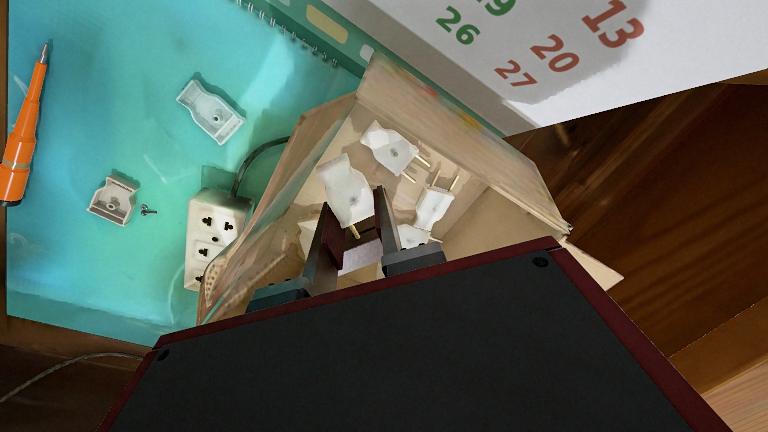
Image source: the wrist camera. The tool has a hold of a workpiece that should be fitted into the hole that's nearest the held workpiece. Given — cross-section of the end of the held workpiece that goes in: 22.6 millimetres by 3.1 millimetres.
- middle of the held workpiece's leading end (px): (370, 232)
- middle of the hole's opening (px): (366, 230)
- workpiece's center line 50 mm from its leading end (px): (338, 177)
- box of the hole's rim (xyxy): [351, 223, 380, 237]
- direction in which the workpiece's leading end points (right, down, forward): [0.35, 0.70, 0.62]
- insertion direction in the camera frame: [0.37, 0.79, 0.49]
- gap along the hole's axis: 1.3 mm
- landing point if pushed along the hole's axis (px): (371, 233)
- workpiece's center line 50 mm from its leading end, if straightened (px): (338, 171)

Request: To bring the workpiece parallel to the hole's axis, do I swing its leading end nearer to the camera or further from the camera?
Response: nearer

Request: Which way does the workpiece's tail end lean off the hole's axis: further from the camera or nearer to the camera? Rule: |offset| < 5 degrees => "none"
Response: nearer

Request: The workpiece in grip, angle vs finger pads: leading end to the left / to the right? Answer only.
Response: right

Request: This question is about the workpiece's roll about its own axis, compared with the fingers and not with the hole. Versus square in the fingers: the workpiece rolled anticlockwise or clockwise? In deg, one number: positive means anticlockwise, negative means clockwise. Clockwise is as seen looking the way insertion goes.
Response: 7.9

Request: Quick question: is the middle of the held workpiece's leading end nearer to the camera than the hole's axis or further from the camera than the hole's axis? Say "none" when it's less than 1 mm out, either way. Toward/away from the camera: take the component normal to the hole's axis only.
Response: nearer

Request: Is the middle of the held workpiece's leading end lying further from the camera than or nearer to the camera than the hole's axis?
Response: nearer
